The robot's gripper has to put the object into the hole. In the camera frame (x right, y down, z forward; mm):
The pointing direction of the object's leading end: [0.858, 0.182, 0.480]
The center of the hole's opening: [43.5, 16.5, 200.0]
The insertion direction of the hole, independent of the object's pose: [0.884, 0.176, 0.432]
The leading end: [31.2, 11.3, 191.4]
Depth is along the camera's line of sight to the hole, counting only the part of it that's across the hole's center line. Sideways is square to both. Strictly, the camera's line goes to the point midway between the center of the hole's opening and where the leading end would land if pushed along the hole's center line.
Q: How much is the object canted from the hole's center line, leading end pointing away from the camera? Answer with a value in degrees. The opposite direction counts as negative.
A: 3.1
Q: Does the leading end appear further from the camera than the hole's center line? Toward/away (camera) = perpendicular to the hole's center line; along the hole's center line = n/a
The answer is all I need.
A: no
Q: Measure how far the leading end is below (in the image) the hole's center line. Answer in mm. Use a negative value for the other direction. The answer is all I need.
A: -2.6
